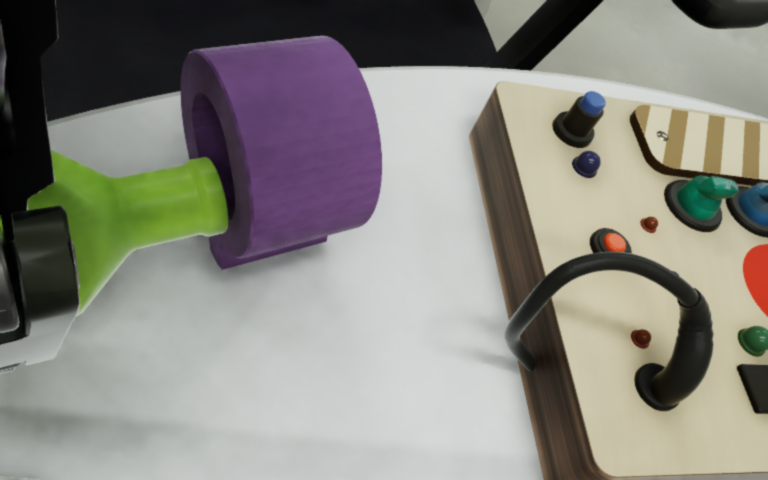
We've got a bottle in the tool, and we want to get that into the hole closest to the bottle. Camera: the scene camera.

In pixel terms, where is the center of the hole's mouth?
[212, 158]
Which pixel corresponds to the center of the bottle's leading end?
[215, 194]
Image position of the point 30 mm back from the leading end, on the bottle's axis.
[98, 220]
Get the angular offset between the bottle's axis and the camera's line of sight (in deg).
77 deg
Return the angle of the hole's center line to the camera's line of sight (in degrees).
76 deg
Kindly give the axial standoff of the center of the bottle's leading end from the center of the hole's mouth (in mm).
1.9 mm
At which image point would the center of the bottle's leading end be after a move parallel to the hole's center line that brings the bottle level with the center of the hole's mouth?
[222, 193]
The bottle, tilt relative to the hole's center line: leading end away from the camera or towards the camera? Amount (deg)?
towards, 1 deg
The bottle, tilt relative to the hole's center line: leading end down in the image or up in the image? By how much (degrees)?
0 deg
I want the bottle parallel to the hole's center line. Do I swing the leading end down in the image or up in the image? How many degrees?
0 deg
